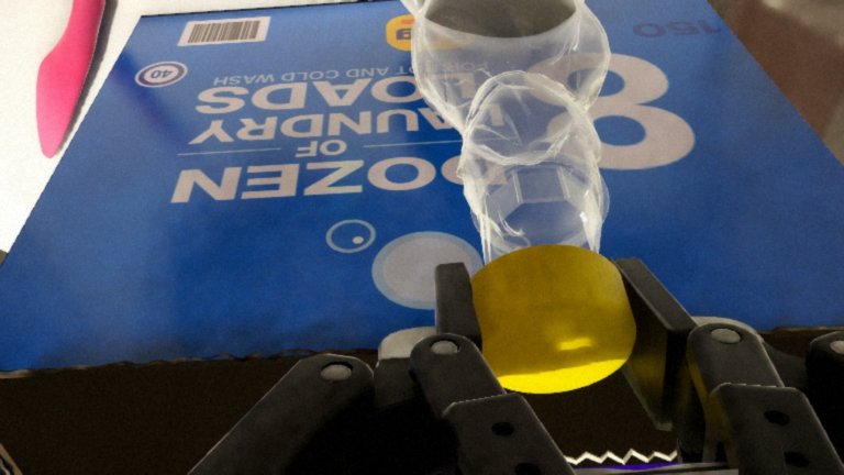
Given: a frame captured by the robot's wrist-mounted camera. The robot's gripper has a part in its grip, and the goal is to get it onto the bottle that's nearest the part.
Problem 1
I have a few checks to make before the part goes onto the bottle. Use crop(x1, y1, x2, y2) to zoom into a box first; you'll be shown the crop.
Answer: crop(350, 140, 670, 460)
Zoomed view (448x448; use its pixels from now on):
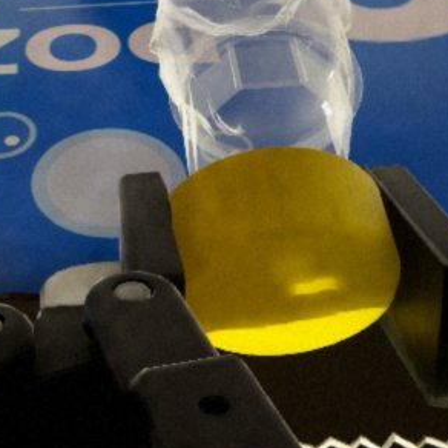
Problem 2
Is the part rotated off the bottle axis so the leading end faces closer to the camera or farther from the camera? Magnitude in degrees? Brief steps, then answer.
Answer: If it were straight, the part would be seen about 46° from end-on
It's seen about 53° from end-on
Its tail end leans 53 - 46 = 7° farther from the camera, so its leading end points closer to the camera
Answer: 7 degrees closer
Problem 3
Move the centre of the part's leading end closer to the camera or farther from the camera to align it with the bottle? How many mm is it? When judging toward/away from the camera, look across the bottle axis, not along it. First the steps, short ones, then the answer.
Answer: Leading end at (268, 217), bottle at (269, 145)
Gap along the axis ≈ 20.6 mm
Pushed straight on, it lands at (250, 132)
Its miss has a component of 16.2 px closer to the camera
Scale that way ≈ 4.28 px/mm
Offset = 16.2 / 4.28 = 3.8 mm
Answer: 3.8 mm farther
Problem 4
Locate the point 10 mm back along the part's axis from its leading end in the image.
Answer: (279, 269)
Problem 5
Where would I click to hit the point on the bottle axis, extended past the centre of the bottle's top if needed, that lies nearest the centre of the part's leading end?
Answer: (288, 230)
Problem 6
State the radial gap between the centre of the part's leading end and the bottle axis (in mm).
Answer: 4.6
